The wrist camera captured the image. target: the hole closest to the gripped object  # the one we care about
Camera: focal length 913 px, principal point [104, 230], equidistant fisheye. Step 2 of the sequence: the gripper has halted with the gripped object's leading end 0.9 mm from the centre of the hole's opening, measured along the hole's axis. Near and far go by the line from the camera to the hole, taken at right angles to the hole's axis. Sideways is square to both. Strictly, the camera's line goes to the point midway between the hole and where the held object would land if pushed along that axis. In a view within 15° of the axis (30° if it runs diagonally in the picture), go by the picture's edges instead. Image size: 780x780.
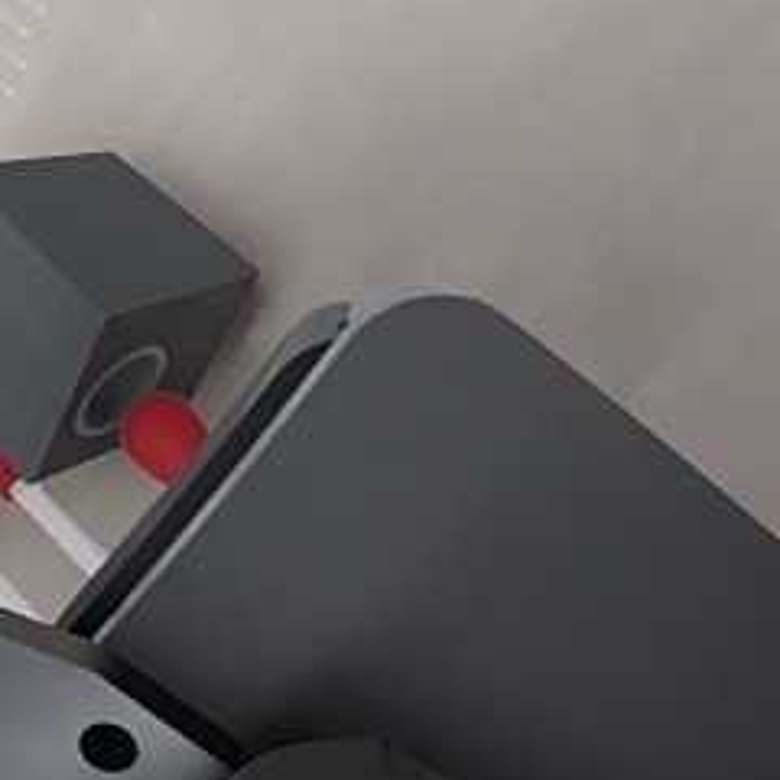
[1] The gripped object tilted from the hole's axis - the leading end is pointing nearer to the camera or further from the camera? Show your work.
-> If it were straight, the gripped object would be seen about 68° from end-on
It's seen about 62° from end-on
Its tail end leans 68 - 62 = 6° nearer to the camera, so its leading end points further from the camera
Answer: Further
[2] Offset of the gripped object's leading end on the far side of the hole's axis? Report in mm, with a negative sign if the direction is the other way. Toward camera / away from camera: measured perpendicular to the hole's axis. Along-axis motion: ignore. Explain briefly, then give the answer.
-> Leading end at [135, 406], hole at [121, 392]
Gap along the axis ≈ 0.9 mm
Pushed straight in, it lands at [131, 403]
Its miss has a component of 15.1 px further from the camera
Scale that way ≈ 2.06 px/mm
Offset = 15.1 / 2.06 = 7.3 mm
Answer: 7.3
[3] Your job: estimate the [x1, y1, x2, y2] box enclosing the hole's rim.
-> [83, 354, 158, 429]
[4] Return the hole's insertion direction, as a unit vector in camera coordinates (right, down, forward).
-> [-0.64, -0.57, 0.51]
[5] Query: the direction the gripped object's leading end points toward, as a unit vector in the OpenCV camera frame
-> [-0.60, -0.53, 0.60]
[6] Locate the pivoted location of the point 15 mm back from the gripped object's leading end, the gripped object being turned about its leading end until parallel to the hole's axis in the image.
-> [189, 459]
